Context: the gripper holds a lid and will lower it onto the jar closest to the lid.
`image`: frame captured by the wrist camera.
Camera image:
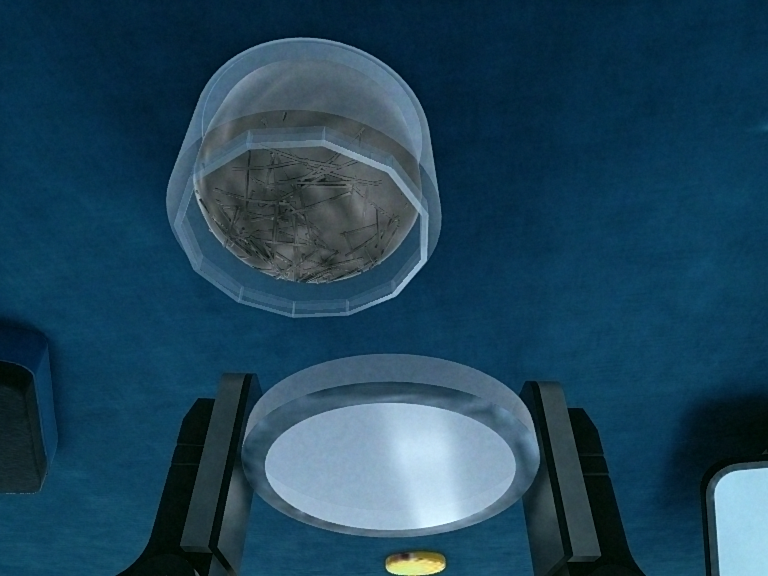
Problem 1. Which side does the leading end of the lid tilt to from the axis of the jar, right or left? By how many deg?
right, 2 degrees
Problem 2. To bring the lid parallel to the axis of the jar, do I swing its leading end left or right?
left
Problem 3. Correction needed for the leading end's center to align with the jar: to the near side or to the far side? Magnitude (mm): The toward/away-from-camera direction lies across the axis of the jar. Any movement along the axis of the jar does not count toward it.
near side, 26.0 mm
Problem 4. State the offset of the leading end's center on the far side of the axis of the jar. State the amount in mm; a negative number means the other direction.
26.0
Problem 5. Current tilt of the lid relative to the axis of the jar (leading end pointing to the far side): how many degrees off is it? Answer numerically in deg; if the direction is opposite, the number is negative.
7
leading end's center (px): (390, 445)
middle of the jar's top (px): (305, 243)
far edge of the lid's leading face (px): (381, 510)
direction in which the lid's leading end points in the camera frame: [0.01, -0.68, 0.73]
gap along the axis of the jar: 35.0 mm
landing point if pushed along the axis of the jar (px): (385, 316)
